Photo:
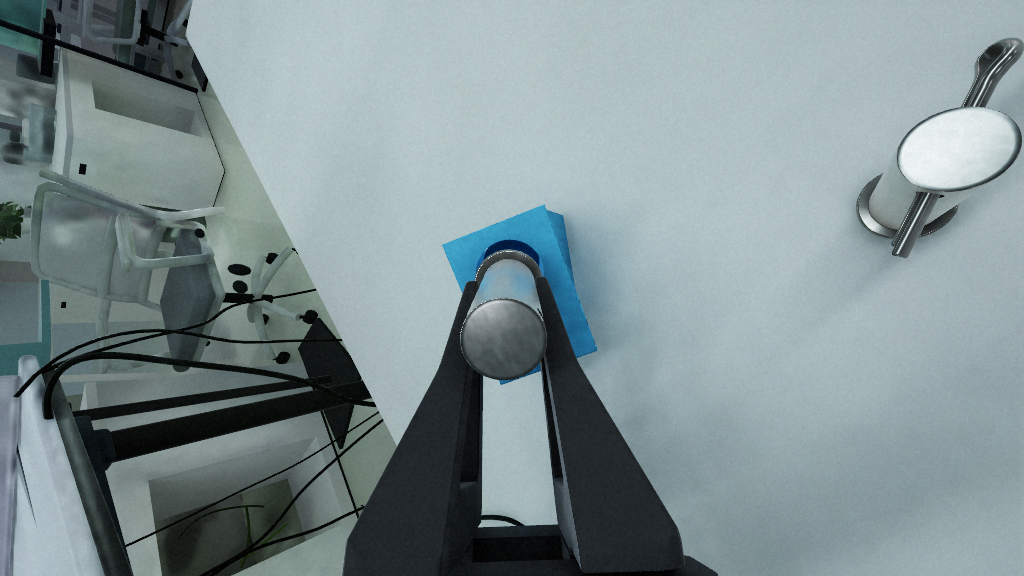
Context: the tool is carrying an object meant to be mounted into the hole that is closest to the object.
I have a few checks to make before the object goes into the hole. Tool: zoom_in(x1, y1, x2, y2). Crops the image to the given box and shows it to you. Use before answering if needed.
zoom_in(400, 210, 580, 390)
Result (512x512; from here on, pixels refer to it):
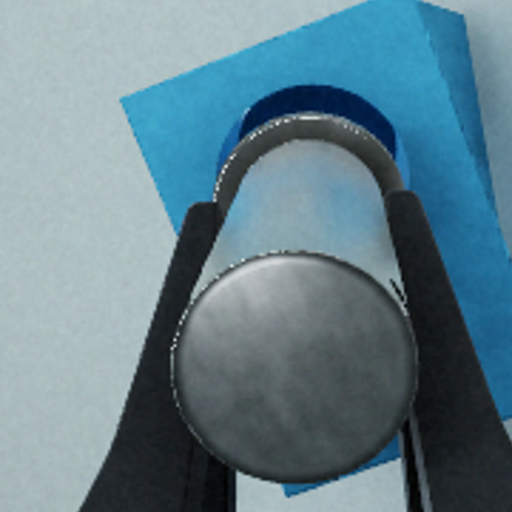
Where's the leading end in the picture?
[310, 208]
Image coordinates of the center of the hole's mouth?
[312, 181]
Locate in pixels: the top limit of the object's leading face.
[309, 111]
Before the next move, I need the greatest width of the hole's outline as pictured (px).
194 px
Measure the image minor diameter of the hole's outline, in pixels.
190 px
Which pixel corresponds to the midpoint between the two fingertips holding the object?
[304, 214]
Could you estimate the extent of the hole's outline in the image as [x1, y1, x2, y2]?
[216, 85, 408, 274]
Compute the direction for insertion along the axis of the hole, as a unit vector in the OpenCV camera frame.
[0.02, -0.19, 0.98]
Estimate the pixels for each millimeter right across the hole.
6.9
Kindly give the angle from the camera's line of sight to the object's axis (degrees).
11°
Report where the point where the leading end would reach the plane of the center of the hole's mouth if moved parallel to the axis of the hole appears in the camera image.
[311, 194]
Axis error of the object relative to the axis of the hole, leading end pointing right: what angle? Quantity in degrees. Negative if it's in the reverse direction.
0
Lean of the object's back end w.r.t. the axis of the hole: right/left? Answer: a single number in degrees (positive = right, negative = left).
0
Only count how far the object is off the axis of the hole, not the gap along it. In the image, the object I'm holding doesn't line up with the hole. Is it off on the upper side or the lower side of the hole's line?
lower
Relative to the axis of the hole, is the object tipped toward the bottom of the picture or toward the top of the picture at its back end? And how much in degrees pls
down, 1°
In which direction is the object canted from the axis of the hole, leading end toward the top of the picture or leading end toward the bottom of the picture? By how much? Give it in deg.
up, 1°
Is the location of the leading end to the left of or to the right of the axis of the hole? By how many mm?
0 mm
